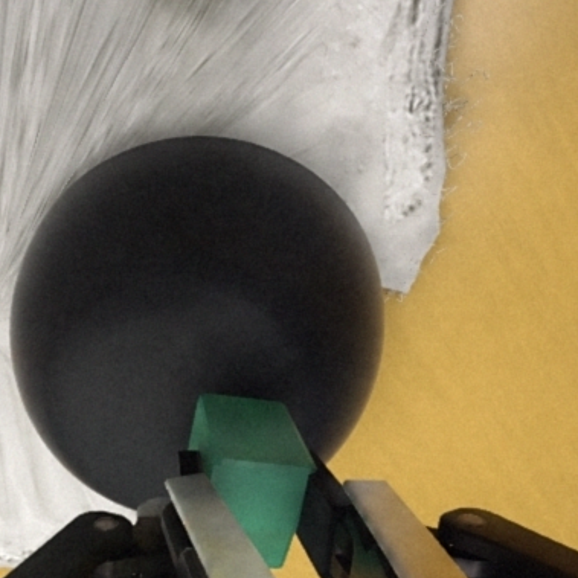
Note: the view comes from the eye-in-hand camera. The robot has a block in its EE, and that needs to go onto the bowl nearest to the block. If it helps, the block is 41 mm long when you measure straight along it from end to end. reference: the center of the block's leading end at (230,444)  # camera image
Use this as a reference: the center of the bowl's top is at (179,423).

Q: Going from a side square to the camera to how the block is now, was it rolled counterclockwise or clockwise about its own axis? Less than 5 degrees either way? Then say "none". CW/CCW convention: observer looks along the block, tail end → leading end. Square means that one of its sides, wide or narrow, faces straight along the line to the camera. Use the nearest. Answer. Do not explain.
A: Clockwise

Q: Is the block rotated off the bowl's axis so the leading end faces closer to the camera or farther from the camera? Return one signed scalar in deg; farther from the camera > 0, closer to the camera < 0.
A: 7

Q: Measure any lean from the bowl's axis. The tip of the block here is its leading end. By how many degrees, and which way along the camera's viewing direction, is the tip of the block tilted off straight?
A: 7° away from the camera

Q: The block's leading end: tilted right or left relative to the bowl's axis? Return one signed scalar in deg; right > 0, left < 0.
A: -8

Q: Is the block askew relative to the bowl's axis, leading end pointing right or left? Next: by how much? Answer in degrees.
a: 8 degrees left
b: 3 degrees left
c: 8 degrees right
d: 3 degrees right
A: a

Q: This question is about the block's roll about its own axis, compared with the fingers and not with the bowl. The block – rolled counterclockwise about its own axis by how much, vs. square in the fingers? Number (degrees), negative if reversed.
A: -8

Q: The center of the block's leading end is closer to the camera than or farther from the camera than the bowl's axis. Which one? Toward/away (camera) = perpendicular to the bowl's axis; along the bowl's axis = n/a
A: Closer

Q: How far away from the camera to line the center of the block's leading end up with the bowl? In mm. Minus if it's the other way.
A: 1.7

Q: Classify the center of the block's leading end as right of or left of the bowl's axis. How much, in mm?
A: Right, 18.4 mm

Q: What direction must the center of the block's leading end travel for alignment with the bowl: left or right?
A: Left
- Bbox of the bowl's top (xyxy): [58, 306, 307, 513]
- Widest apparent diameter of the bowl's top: 251 px
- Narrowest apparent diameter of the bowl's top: 206 px
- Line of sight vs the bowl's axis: 35 degrees
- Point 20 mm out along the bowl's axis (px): (175,457)
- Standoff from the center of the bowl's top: 12.7 mm
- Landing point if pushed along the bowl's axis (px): (230,423)
